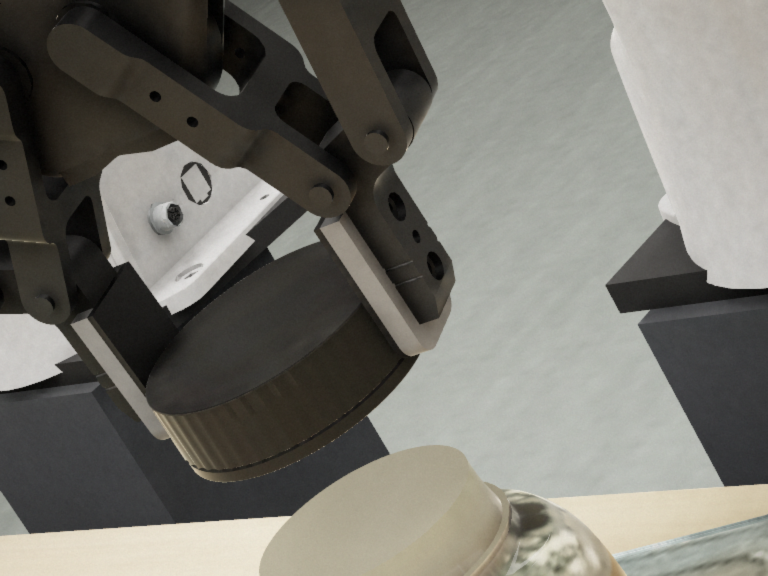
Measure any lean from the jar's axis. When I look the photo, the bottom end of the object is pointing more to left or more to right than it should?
right

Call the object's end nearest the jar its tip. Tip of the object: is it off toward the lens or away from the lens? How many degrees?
Away from the lens, 4°

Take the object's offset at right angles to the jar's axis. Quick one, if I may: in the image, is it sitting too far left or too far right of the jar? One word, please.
right

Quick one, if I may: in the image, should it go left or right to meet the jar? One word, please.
left

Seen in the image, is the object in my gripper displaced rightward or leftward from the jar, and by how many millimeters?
Rightward, 5 mm
